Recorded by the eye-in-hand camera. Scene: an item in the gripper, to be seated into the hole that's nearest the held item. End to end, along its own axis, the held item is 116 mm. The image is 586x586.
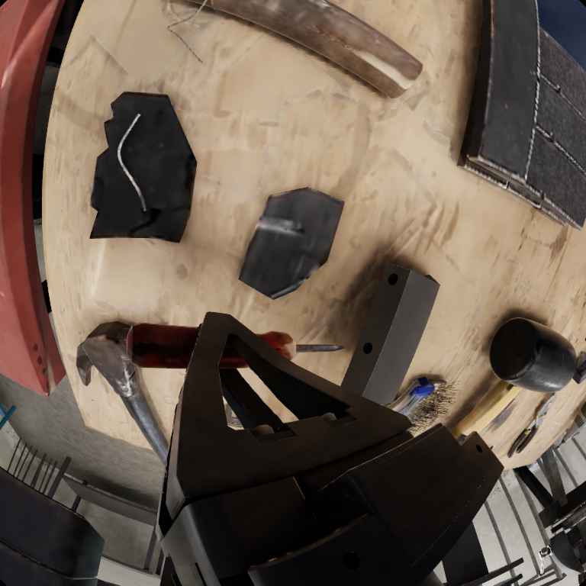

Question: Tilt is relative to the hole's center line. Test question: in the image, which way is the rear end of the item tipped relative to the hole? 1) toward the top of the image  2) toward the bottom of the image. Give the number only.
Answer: 2

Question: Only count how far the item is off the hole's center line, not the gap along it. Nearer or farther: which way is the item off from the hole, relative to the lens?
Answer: Farther

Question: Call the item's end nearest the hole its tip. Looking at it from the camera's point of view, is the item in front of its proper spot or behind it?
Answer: behind

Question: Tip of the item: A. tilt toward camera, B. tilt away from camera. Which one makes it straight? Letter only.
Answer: A

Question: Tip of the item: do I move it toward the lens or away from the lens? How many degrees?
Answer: Toward the lens, 2°
